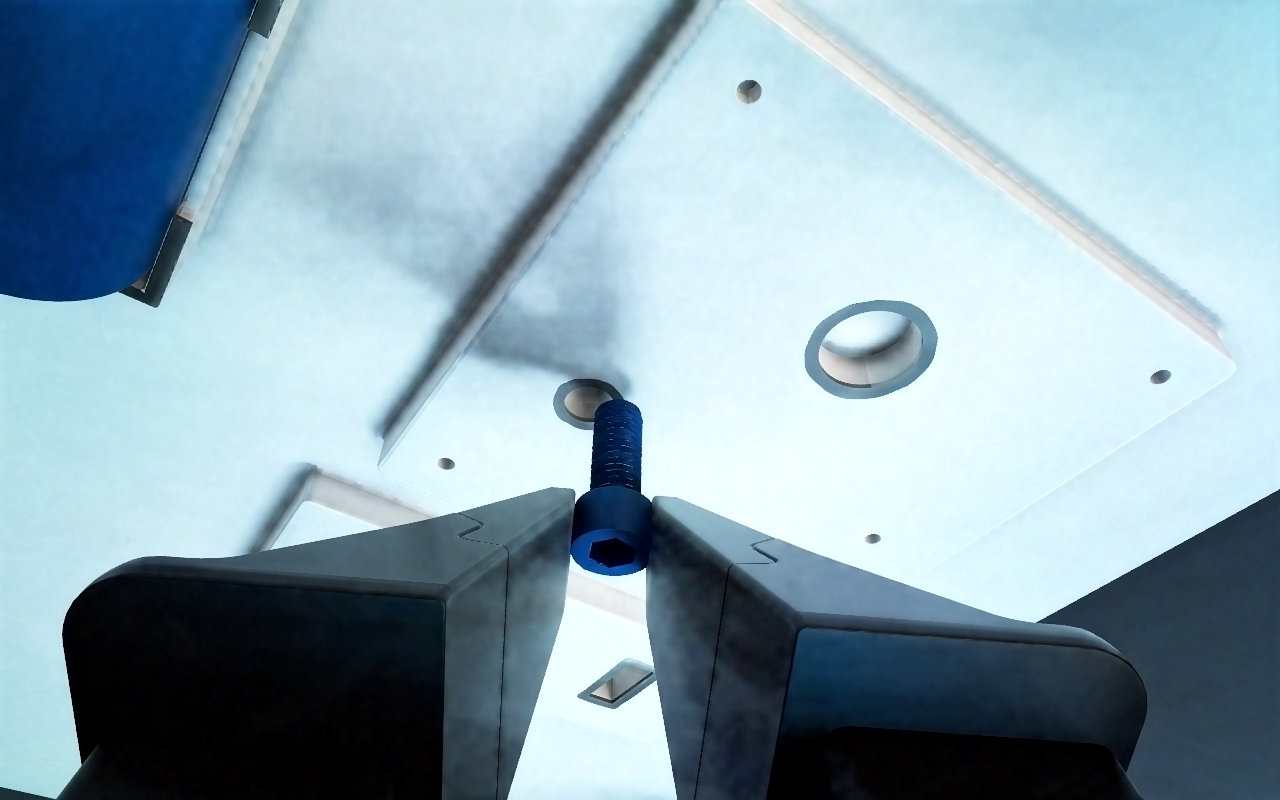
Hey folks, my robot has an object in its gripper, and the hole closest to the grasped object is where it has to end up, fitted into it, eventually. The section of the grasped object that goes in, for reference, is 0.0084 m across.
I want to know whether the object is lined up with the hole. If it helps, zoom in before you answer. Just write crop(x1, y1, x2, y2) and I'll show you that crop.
crop(420, 320, 720, 620)
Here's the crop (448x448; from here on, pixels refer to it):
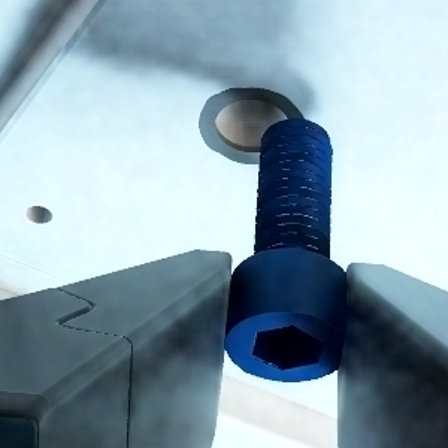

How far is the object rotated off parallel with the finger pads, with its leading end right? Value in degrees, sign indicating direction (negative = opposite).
-1

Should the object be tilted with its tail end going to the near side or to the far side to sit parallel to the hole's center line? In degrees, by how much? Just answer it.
2° to the near side

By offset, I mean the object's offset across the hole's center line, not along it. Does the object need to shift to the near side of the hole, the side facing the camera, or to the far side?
far

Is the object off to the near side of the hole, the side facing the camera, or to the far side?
near

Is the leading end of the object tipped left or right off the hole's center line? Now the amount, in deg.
1° right
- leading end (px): (297, 142)
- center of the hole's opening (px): (252, 126)
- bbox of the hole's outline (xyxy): [215, 99, 289, 152]
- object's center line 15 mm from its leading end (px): (291, 247)
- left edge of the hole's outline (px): (214, 124)
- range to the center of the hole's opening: 16.3 cm
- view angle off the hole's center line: 45°
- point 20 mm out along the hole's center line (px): (243, 257)
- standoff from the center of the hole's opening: 5.3 mm
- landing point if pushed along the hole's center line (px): (298, 110)
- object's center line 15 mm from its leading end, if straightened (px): (293, 243)
